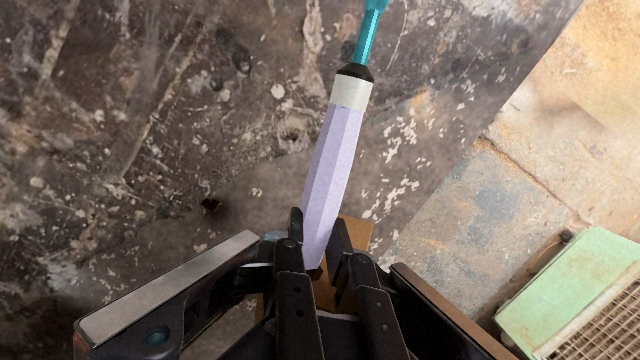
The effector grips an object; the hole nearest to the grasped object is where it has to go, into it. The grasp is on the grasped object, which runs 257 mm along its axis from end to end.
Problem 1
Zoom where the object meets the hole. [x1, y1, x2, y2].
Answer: [220, 130, 390, 300]
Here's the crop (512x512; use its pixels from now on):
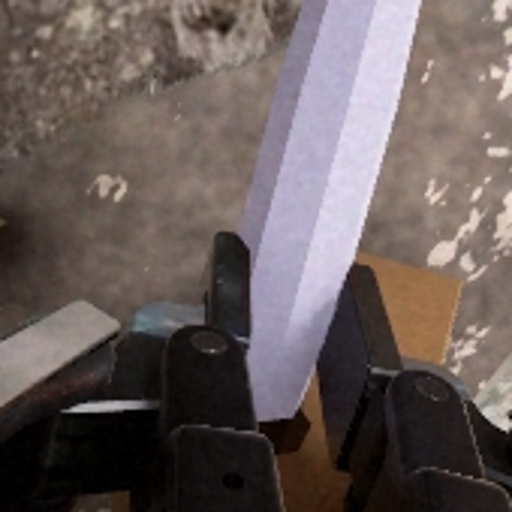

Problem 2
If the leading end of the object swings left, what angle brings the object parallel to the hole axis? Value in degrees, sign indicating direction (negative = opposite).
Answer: -5

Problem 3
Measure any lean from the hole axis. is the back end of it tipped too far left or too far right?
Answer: right

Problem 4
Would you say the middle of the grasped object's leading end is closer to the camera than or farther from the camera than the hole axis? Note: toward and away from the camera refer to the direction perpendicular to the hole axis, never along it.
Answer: Farther

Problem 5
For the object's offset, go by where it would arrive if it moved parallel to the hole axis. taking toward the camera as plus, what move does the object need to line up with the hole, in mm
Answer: +3.7 mm

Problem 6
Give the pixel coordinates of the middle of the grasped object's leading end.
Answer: [257, 390]

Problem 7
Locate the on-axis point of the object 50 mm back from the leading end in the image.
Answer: [316, 172]

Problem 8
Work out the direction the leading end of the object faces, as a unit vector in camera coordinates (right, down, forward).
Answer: [-0.24, 0.92, 0.29]

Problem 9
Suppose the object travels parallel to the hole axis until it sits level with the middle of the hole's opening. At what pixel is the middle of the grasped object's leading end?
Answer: [254, 409]

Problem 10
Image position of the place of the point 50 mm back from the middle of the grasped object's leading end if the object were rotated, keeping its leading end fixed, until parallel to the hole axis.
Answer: [293, 167]
